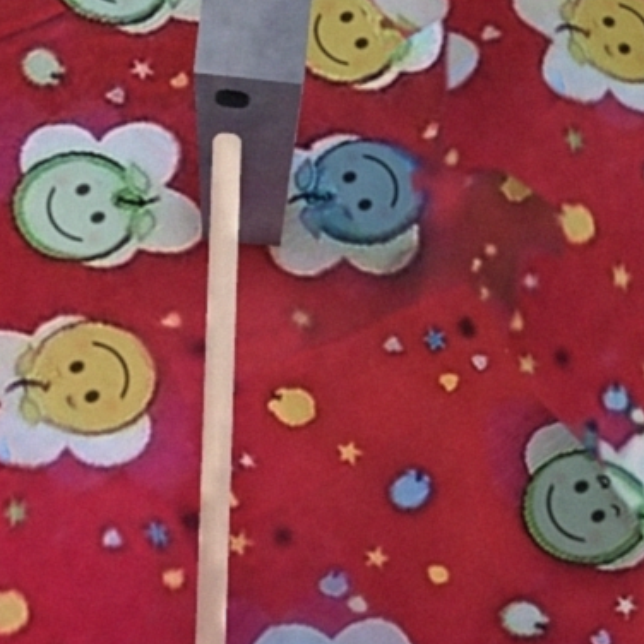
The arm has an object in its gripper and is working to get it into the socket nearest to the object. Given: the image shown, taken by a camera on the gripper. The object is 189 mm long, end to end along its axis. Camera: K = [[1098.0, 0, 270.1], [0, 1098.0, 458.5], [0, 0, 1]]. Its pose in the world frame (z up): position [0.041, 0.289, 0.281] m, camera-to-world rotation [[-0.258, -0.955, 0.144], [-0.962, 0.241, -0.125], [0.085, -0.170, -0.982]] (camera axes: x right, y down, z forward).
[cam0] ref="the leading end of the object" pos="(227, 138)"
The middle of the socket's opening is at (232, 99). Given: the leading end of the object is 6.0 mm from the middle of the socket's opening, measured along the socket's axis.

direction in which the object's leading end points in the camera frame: [0.02, -0.98, 0.18]
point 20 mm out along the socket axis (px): (220, 211)
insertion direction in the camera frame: [0.09, -0.98, 0.18]
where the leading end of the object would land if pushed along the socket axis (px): (230, 105)

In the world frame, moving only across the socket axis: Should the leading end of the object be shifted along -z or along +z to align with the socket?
+z

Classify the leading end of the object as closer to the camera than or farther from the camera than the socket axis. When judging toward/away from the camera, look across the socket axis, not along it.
farther

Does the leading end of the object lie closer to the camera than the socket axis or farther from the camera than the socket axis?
farther

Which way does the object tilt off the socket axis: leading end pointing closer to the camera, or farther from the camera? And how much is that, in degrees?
0°

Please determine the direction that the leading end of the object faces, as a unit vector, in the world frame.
[0.96, -0.28, -0.01]

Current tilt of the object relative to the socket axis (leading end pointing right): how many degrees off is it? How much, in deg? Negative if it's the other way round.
-4

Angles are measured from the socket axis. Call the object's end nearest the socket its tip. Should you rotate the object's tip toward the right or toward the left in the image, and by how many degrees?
Toward the right, 4°

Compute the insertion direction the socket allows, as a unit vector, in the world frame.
[0.94, -0.34, 0.00]

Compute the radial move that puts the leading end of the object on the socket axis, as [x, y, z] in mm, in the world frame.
[-0.1, -0.2, 2.4]
